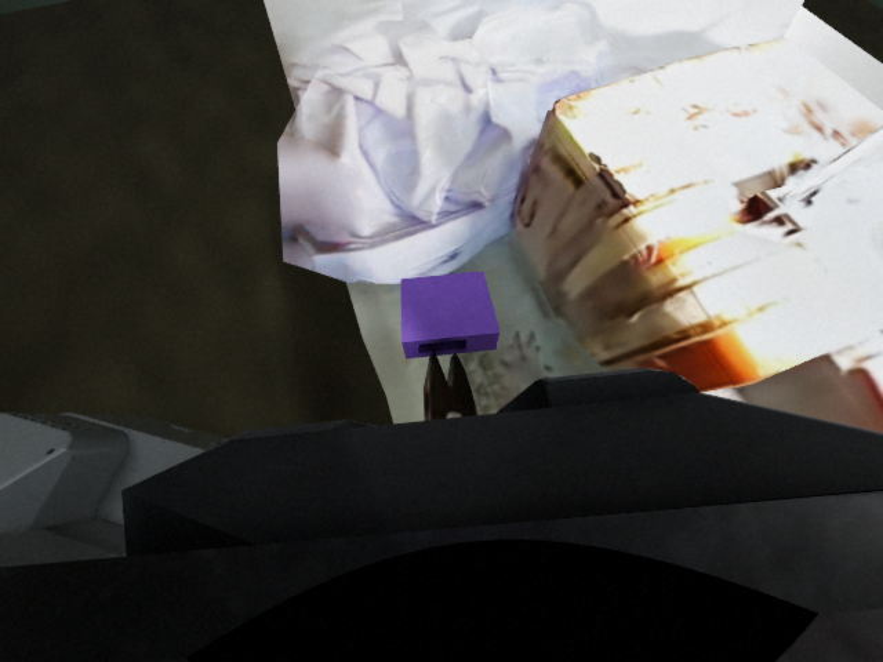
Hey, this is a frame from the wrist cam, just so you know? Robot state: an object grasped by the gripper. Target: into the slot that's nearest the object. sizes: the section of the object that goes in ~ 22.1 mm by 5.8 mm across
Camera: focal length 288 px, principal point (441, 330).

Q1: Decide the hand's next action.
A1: Turn the object 24 degrees counterclockwise, as seen from its back end. Then push it straight in.
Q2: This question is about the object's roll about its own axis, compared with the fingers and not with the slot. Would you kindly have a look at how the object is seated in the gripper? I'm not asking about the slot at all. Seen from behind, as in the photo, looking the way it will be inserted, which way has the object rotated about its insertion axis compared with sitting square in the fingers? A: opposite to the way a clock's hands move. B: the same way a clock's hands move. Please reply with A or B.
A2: B
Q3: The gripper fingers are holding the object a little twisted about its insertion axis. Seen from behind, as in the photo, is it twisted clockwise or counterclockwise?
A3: Clockwise
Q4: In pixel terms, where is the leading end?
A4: (442, 353)
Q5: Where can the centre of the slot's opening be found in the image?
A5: (442, 346)
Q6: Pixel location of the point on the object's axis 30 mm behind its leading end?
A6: (450, 412)
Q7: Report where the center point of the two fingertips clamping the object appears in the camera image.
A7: (458, 449)
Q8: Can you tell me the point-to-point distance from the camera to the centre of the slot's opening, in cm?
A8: 14.1 cm
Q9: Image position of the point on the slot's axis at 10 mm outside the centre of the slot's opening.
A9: (444, 364)
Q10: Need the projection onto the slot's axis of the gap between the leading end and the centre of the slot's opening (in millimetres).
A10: 3.7 mm
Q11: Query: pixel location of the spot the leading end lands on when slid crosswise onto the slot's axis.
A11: (443, 352)
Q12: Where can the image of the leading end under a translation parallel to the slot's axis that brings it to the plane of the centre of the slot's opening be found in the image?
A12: (442, 347)
